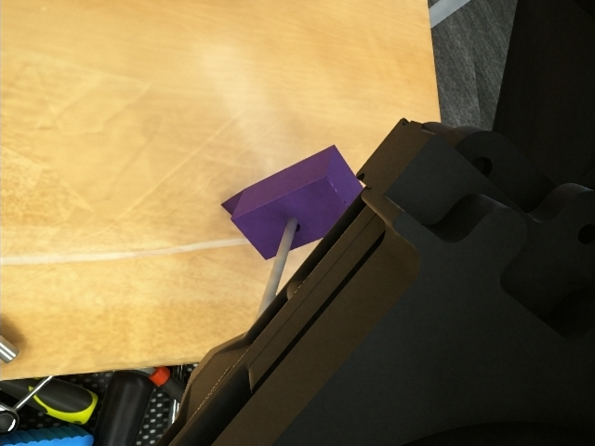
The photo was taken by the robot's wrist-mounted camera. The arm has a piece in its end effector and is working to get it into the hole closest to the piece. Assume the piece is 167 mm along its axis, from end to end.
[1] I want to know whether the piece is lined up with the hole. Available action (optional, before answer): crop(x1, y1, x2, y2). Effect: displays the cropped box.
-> crop(240, 180, 340, 280)
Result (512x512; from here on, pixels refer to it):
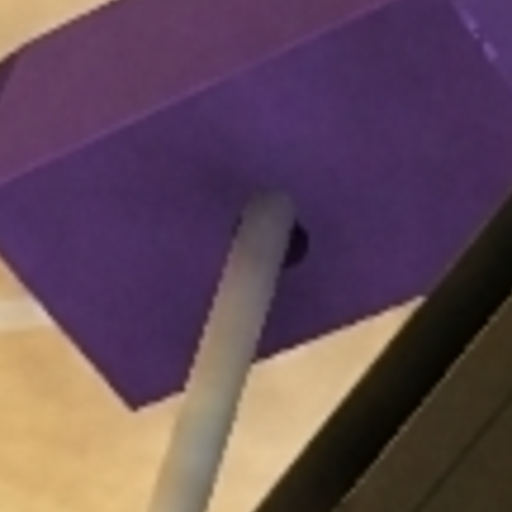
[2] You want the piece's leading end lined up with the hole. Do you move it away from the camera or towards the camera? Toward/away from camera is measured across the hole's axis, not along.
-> away
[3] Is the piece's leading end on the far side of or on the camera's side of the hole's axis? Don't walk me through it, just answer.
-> camera's side
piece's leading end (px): (273, 204)
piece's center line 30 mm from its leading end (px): (206, 420)
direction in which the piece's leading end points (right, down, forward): [0.18, -0.60, 0.78]
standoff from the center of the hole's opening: 3.0 mm
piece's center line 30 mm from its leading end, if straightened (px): (203, 426)
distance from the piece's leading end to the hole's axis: 6.8 mm
